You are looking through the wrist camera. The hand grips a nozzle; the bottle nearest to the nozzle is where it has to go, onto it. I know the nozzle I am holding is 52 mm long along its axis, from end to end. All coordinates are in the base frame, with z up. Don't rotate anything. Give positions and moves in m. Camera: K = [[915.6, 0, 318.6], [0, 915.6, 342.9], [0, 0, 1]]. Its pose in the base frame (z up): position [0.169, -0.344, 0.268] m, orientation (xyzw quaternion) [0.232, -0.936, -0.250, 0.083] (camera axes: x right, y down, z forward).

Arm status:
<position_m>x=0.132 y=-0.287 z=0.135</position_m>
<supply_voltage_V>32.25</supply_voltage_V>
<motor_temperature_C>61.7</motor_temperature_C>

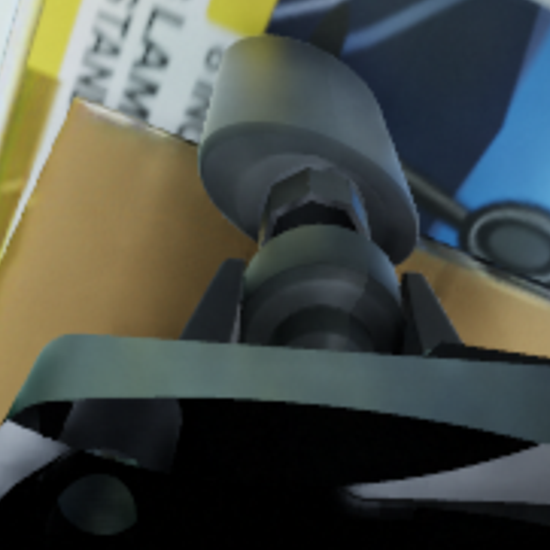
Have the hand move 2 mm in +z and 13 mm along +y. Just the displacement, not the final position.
x=0.000 y=0.013 z=0.002
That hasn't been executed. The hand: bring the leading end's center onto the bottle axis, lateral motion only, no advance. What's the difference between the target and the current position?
x=-0.001 y=0.001 z=0.000
